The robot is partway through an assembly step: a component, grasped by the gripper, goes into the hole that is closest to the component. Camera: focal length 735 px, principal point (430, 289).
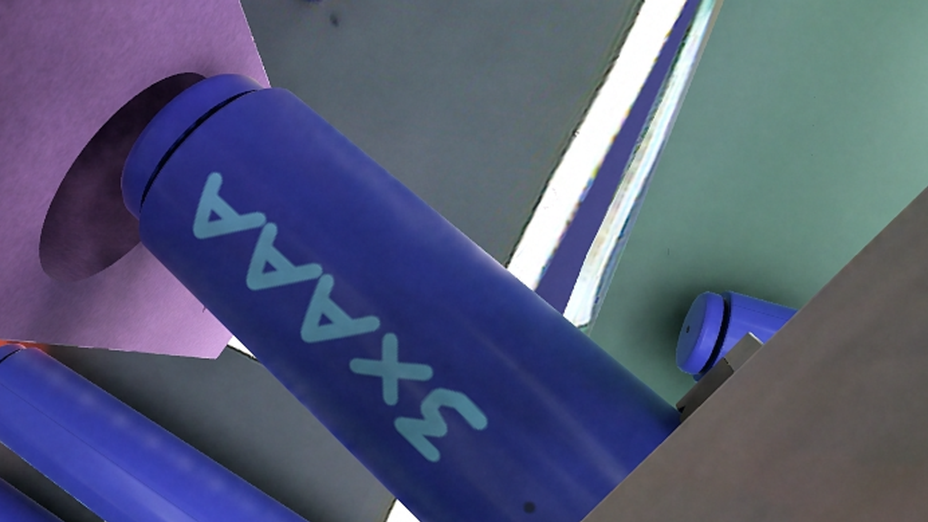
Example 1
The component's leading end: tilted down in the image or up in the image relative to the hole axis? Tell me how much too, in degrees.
Up, 7 deg
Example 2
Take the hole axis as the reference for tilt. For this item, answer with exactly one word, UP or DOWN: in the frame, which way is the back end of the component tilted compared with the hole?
DOWN
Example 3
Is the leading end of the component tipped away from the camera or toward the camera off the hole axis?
Away
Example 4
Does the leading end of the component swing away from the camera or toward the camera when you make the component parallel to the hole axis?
Toward
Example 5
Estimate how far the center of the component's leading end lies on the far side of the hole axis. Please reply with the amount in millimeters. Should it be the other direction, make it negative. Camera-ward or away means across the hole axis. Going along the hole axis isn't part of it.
0
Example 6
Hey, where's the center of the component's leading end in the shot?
(185, 138)
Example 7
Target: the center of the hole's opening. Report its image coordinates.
(136, 180)
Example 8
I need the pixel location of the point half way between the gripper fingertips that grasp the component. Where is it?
(630, 520)
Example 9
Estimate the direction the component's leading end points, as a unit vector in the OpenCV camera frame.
[-0.74, -0.66, 0.08]
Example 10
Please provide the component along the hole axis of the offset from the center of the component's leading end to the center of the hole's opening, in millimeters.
2 mm
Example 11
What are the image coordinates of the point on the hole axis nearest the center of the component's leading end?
(147, 188)
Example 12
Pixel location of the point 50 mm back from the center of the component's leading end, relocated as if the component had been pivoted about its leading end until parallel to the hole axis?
(451, 324)
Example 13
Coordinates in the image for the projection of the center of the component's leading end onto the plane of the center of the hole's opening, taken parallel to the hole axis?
(173, 130)
